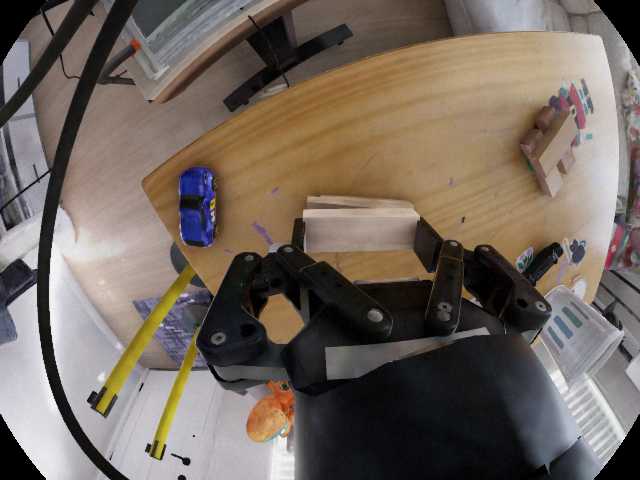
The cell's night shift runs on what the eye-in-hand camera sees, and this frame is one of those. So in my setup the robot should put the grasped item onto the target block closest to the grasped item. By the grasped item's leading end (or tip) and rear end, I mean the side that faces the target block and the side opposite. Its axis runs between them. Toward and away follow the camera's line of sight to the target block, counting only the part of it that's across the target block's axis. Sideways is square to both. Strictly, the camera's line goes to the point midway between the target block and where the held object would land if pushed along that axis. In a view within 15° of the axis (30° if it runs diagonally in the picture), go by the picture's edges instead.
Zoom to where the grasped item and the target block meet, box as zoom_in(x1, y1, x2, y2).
zoom_in(230, 90, 450, 310)
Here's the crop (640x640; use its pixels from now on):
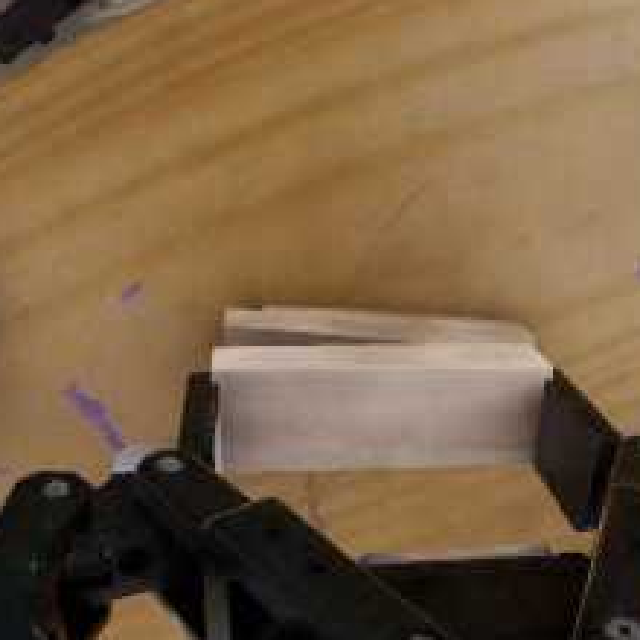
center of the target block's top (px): [371, 384]
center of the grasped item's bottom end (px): [375, 393]
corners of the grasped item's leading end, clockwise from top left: [212, 347], [530, 344], [517, 435], [216, 443]
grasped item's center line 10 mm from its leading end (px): [383, 411]
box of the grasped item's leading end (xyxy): [212, 344, 530, 443]
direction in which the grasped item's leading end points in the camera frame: [-0.03, -0.46, 0.89]
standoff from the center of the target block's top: 10.0 mm
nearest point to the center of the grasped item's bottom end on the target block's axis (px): [377, 400]
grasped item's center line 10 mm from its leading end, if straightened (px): [382, 410]
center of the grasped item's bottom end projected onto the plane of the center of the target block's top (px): [368, 377]
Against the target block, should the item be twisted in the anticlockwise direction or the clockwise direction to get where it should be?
clockwise
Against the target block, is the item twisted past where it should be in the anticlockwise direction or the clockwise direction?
anticlockwise
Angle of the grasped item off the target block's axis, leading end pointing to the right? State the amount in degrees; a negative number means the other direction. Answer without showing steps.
0
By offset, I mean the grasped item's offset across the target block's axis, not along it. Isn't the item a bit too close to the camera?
Yes
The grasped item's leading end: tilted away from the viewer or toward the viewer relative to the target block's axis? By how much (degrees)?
toward, 2 deg
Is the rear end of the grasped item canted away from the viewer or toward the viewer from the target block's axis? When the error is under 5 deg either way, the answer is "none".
none
